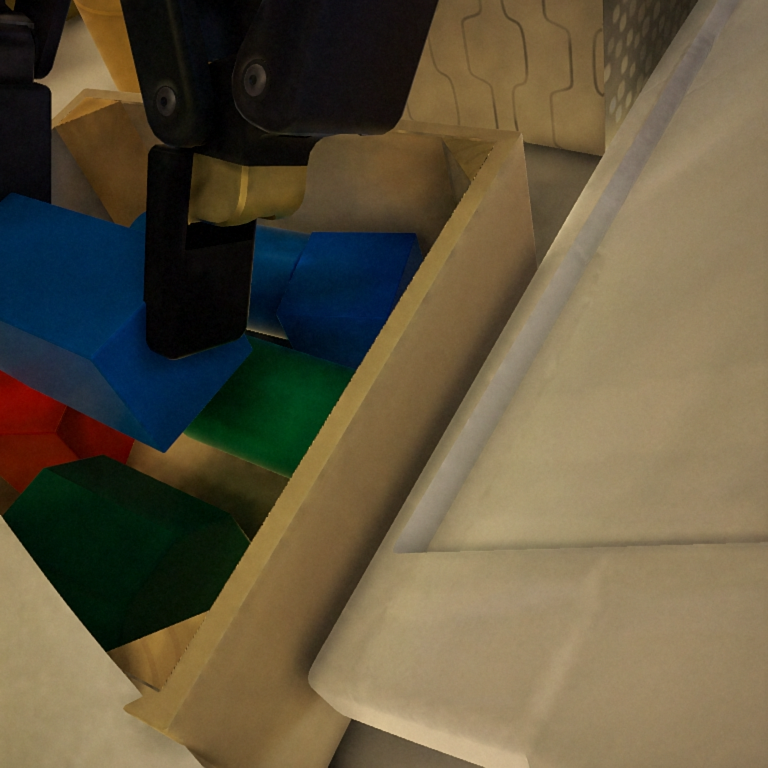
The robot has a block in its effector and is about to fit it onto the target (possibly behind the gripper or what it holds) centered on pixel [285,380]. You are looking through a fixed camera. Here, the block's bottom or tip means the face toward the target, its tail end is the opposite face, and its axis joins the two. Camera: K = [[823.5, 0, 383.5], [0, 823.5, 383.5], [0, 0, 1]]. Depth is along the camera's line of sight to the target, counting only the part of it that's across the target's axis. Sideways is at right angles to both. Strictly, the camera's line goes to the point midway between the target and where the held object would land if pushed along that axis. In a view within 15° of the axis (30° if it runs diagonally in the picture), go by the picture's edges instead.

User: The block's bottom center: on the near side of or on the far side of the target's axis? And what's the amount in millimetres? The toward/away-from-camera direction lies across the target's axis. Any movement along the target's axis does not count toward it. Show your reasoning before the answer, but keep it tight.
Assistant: Bottom at (117, 360), target at (285, 380)
Gap along the axis ≈ 13.6 mm
Pushed straight on, it lands at (145, 396)
Its miss has a component of 60.8 px to the far side
Scale that way ≈ 3.11 px/mm
Offset = 60.8 / 3.11 = 19.5 mm
So: far side, 19.5 mm
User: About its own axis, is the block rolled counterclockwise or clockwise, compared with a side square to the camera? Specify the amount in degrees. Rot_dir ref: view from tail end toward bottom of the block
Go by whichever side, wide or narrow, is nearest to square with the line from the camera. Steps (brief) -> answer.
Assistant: Across its bottom, its midline runs from (71, 408) to (159, 314)
Square to the camera, that would run from (59, 398) to (172, 323)
So it's rolled about 20° counterclockwise
So: counterclockwise, 20 deg
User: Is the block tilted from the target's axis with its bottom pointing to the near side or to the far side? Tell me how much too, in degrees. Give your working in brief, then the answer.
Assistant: Bottom at (117, 360)
20 mm back along its center line: (69, 295)
If it were straight, that would be at (69, 297)
The difference has a component of 1.5 px to the far side
At about 2.95 px/mm, that's 1.5 / 2.95 = 0.5 mm
Its tail end leans asin(0.5 / 20) = 1° that way, so its bottom points to the near side
So: near side, 1 deg
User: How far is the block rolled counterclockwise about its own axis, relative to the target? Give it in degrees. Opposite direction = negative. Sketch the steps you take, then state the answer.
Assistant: Across its bottom, its midline runs from (71, 408) to (159, 314)
Matched to the target, that would run from (73, 409) to (157, 314)
So it's rolled about 3° clockwise
So: -3
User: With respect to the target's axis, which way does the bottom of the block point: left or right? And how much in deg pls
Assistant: left, 1 deg
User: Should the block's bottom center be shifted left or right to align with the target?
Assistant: right
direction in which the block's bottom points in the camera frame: [0.23, 0.62, 0.75]
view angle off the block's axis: 52 deg
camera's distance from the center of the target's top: 18.5 cm
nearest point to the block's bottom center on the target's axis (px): (264, 341)
